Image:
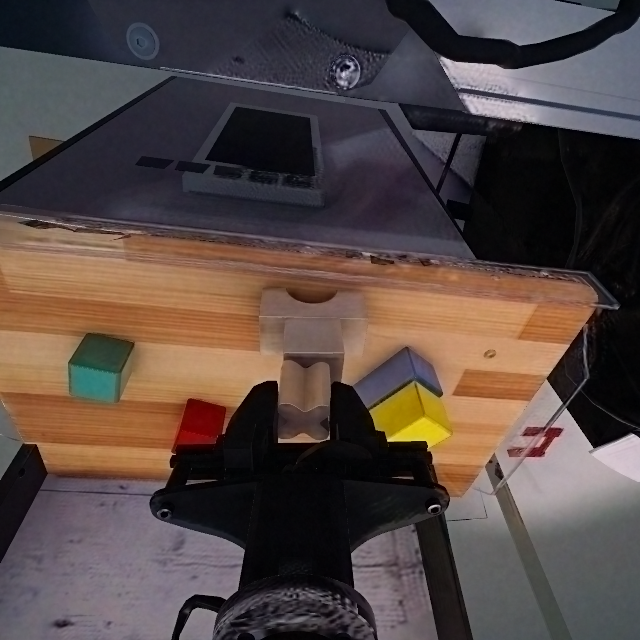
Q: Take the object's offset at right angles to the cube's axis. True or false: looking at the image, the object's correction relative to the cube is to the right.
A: True
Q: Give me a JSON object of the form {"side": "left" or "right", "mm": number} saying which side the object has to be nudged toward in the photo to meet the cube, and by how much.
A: {"side": "right", "mm": 4}
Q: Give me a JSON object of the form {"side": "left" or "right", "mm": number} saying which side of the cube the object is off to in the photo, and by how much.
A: {"side": "left", "mm": 4}
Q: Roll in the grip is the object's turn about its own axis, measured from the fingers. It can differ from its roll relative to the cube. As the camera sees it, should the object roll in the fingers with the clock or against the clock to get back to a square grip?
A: against the clock
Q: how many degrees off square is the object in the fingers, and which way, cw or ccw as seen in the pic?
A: 4° cw
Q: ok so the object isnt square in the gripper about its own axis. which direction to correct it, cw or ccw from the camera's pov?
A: ccw
